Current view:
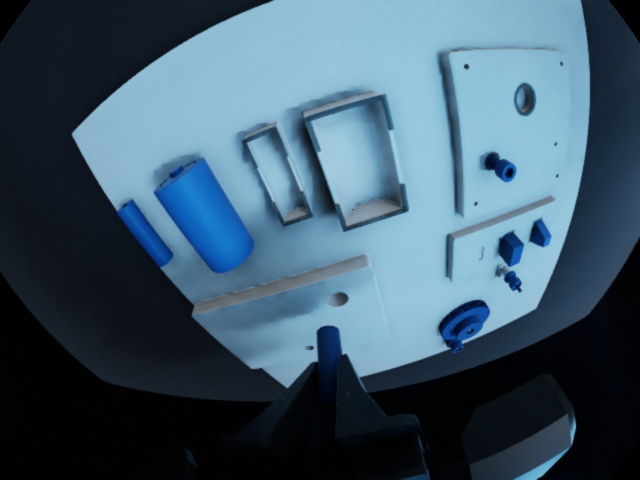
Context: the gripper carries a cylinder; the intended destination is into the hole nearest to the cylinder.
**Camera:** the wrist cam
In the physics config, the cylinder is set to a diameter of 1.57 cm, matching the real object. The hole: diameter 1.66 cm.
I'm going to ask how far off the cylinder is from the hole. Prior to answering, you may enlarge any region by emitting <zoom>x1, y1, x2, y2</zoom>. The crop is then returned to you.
<zoom>250, 260, 430, 440</zoom>
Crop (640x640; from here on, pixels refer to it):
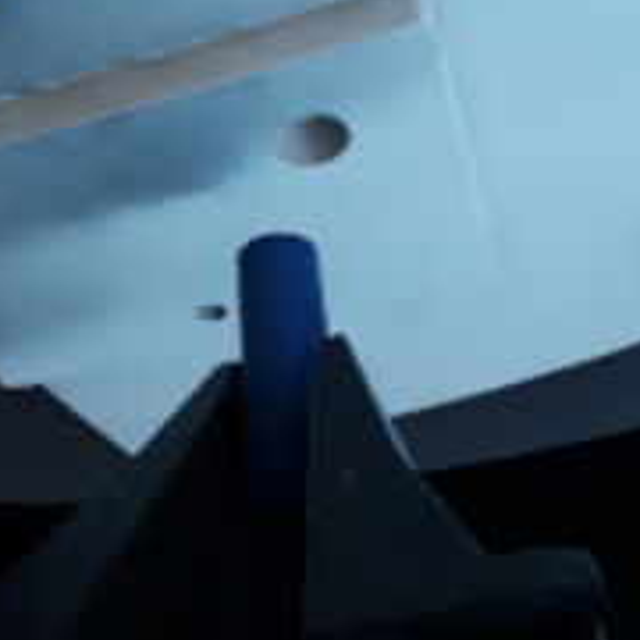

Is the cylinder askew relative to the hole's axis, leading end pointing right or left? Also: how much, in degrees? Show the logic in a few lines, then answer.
Leading end at (277, 256)
30 mm back along its center line: (289, 390)
If it were straight, that would be at (295, 396)
The difference has a component of 4.5 px left
At about 5.86 px/mm, that's 4.5 / 5.86 = 0.8 mm
Its tail end leans asin(0.8 / 30) = 2° that way, so its leading end points right
Final answer: right, 2°

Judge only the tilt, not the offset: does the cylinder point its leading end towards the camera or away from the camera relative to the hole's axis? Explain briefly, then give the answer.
Leading end at (277, 256)
30 mm back along its center line: (289, 390)
If it were straight, that would be at (295, 396)
The difference has a component of 6.0 px towards the camera
At about 2.3 px/mm, that's 6.0 / 2.3 = 2.6 mm
Its tail end leans asin(2.6 / 30) = 5° that way, so its leading end points away from the camera
Final answer: away

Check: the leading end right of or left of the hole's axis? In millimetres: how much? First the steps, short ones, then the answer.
Leading end at (277, 256), hole at (310, 141)
Gap along the axis ≈ 26.3 mm
Pushed straight in, it lands at (264, 152)
Its miss has a component of 47.5 px left
Scale that way ≈ 4.78 px/mm
Offset = 47.5 / 4.78 = 9.9 mm
Final answer: left, 9.9 mm

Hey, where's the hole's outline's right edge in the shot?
(350, 135)

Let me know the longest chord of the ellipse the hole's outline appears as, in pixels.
81 px

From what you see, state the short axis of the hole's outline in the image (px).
51 px

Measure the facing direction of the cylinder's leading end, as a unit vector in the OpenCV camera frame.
[-0.05, -0.53, 0.85]
